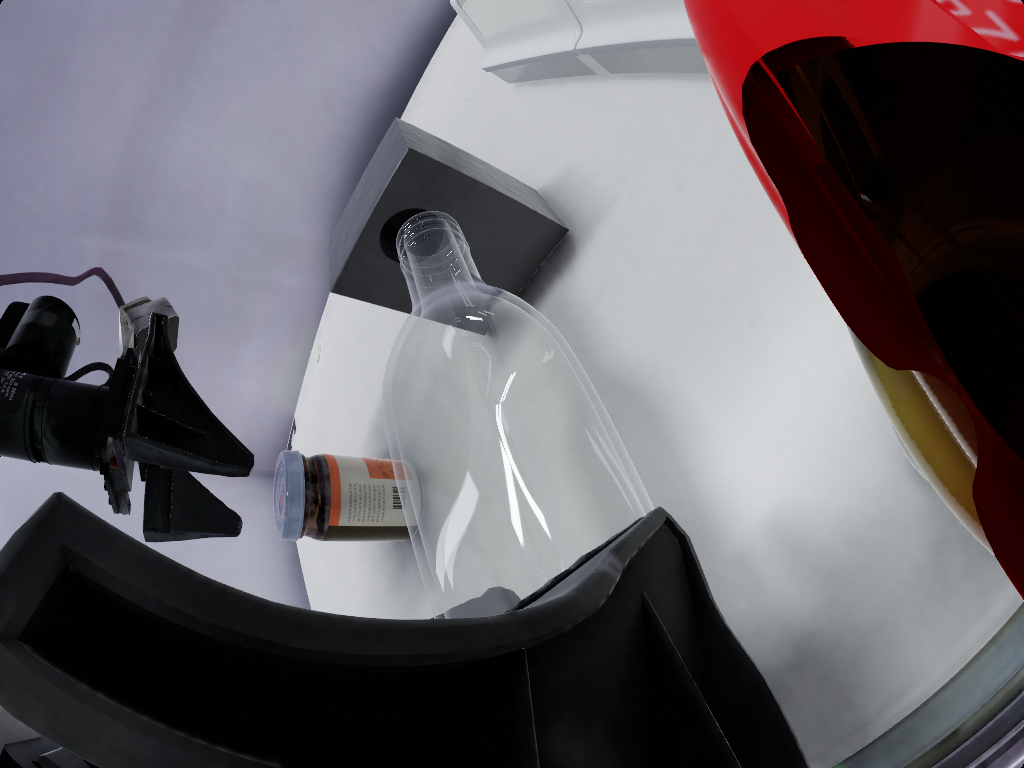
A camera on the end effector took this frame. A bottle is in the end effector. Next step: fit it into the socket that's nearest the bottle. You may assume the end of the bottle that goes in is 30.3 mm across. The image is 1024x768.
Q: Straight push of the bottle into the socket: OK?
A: No. Tilt the bottle's back end 5° toward the viewer, pivoting on its leading end. Move the bottle 7.0 mm to the left and 3.9 mm away from the viewer. Then guide it straight in.
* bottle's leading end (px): [427, 236]
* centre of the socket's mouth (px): [411, 237]
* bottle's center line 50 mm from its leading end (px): [454, 313]
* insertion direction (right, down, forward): [-0.32, -0.75, 0.58]
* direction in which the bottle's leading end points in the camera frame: [-0.33, -0.80, 0.51]
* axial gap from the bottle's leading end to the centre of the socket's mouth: 10.3 mm
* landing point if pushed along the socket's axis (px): [423, 225]
